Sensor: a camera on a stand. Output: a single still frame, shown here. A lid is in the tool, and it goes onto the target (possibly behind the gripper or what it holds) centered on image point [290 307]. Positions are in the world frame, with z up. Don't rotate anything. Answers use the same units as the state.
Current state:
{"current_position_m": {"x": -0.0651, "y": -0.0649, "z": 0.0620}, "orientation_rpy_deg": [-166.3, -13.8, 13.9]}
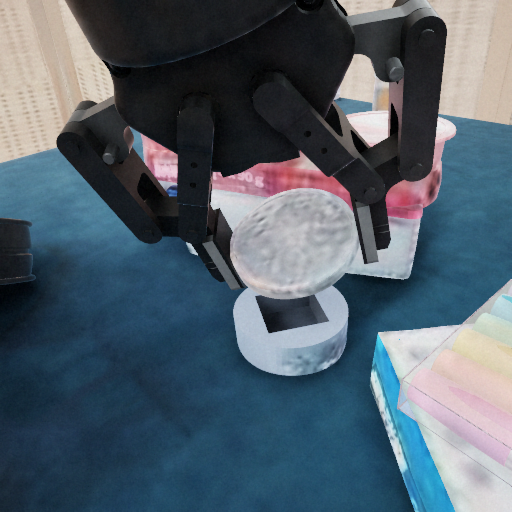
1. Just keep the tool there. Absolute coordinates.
{"x": -0.0651, "y": -0.0649, "z": 0.0620}

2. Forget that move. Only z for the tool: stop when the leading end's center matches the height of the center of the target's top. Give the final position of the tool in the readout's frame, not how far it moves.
{"x": -0.0651, "y": -0.0649, "z": 0.0246}
